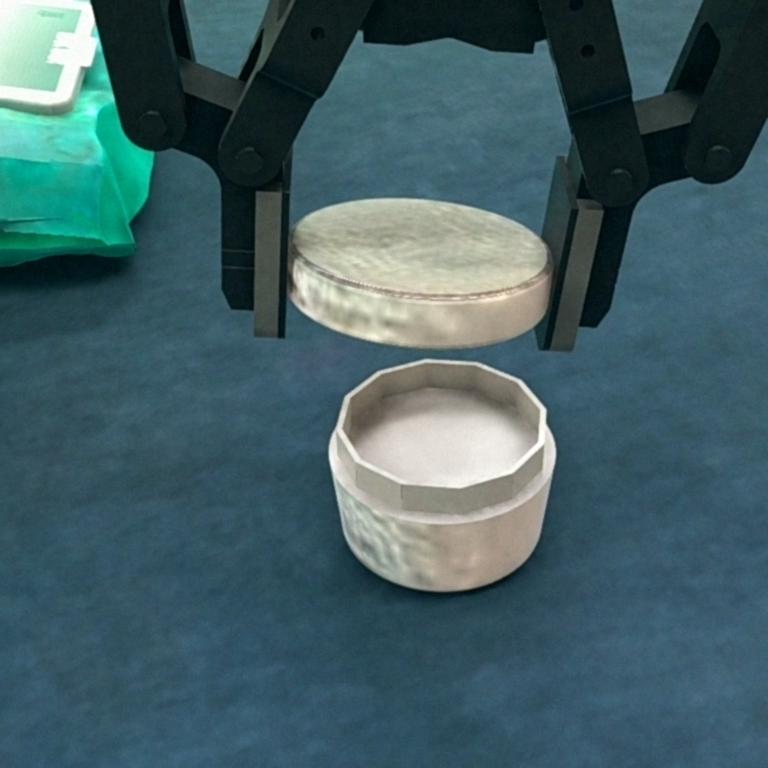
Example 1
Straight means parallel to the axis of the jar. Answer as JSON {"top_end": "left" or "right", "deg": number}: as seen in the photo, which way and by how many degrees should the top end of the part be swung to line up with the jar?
{"top_end": "left", "deg": 5}

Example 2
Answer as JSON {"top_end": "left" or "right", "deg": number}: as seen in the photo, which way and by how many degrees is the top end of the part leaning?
{"top_end": "right", "deg": 5}

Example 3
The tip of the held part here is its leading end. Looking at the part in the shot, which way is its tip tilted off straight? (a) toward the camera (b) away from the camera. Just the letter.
a

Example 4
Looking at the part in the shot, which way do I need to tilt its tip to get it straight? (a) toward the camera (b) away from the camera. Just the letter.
b

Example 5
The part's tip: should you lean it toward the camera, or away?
away

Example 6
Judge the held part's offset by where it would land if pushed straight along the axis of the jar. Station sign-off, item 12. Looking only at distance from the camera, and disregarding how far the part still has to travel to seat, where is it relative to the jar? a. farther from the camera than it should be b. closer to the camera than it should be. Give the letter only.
b

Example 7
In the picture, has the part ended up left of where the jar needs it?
Yes

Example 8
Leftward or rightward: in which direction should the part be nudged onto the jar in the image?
Rightward

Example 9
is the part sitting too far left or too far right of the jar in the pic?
too far left
